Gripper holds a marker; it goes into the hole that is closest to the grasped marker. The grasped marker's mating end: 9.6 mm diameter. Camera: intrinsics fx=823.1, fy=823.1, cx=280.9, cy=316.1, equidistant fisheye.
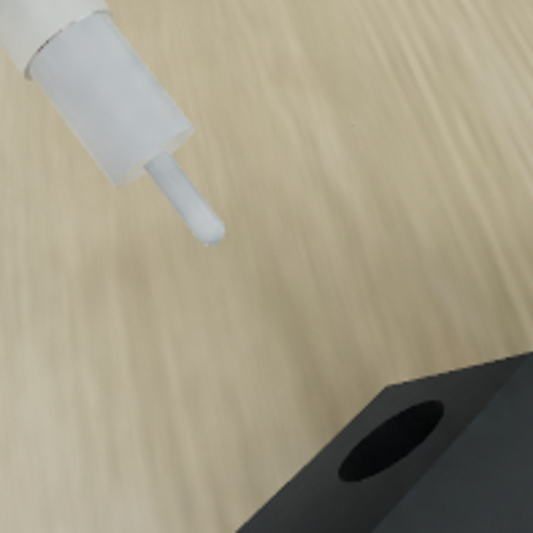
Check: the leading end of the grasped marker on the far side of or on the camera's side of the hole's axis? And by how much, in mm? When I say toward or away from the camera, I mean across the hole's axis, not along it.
2.3 mm to the far side
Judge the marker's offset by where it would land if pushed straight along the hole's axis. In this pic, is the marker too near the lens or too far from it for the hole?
Too far
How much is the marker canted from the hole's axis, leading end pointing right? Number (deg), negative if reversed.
1
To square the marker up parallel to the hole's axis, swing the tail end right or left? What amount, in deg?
1° right
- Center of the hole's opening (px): (390, 440)
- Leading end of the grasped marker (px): (219, 242)
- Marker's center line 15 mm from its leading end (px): (127, 121)
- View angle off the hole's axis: 72°
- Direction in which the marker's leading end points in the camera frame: [0.60, 0.79, 0.10]
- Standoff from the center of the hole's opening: 25.5 mm
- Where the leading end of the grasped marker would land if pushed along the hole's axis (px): (369, 447)
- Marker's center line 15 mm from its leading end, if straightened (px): (128, 120)
